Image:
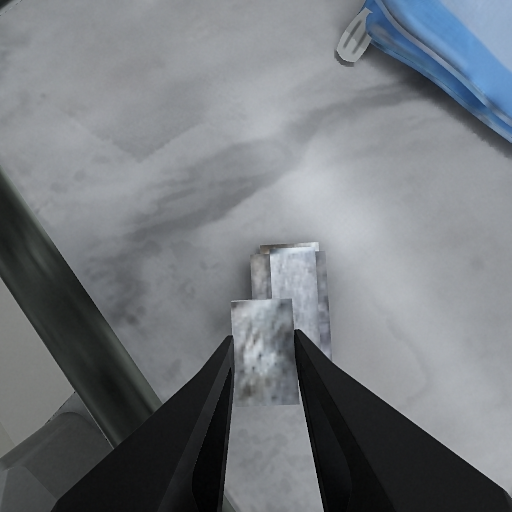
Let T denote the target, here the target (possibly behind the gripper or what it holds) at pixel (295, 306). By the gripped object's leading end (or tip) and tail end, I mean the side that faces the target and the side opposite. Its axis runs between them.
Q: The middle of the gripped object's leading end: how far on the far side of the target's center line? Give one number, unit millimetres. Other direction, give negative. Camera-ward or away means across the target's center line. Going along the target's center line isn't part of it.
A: 11.6

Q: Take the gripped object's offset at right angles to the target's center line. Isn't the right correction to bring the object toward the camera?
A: Yes

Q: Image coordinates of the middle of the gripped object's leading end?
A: [264, 348]

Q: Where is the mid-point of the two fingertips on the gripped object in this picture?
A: [263, 342]

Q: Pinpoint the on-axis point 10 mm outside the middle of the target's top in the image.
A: [298, 310]

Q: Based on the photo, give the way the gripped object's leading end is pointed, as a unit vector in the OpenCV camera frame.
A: [0.03, 0.09, 1.00]

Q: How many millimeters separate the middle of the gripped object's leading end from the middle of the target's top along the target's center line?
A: Unclear when looking along the axis: probably 12 to 27 mm. A look from the side would settle it.
